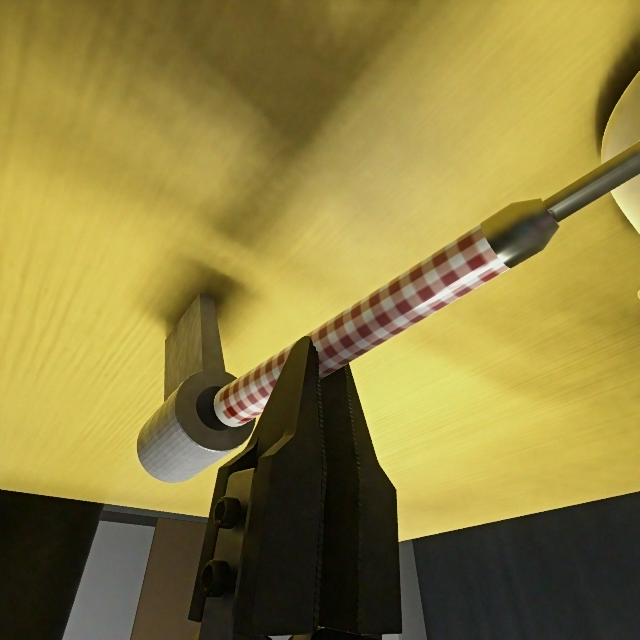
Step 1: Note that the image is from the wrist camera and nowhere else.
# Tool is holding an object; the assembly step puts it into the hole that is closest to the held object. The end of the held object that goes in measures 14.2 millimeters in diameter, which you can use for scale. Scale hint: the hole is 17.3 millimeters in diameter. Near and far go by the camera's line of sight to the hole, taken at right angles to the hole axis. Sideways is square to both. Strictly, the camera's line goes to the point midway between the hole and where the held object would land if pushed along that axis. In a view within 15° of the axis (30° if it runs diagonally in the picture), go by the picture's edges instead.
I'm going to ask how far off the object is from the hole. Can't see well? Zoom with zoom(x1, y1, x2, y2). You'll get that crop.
zoom(170, 360, 300, 490)
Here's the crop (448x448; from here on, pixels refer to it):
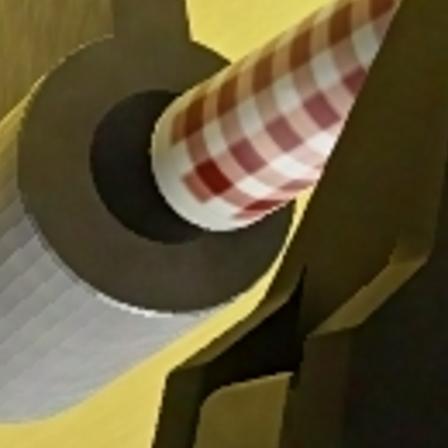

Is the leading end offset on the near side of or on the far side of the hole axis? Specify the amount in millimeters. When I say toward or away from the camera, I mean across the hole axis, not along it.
4.6 mm to the near side

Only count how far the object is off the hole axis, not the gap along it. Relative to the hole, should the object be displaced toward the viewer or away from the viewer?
Away from the viewer
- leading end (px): (206, 165)

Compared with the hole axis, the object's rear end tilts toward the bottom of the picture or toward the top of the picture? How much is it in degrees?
4.5° down

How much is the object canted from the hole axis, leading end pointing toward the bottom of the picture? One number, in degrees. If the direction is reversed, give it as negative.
-4.5
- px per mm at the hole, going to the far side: 8.2
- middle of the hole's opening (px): (167, 164)

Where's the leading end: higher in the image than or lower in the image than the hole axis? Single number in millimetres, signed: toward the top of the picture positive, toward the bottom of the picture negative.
-2.6

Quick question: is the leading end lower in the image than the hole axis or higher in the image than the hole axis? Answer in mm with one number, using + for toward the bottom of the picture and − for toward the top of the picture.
+2.6
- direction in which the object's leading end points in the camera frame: [-0.66, 0.46, 0.59]
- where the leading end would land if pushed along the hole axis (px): (153, 208)
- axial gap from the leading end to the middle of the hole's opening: 12.2 mm
